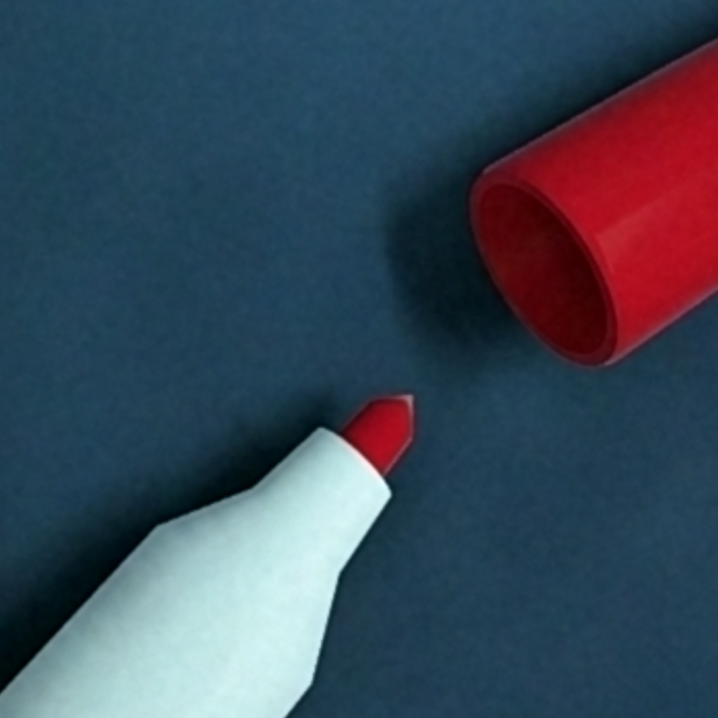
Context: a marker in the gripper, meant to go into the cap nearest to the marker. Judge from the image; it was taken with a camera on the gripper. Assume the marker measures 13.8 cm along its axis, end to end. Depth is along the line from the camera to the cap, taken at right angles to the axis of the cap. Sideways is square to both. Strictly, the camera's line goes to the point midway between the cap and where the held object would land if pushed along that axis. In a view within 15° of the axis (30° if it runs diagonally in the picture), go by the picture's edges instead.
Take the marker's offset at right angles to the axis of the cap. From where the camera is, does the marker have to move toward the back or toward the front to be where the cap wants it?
front
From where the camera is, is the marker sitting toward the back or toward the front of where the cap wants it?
back
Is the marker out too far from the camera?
Yes
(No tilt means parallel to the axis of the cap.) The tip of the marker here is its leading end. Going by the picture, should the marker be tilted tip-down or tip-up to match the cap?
tip-down
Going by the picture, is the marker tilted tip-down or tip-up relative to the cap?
tip-up
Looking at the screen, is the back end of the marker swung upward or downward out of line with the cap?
downward
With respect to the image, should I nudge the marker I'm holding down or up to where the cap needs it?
up
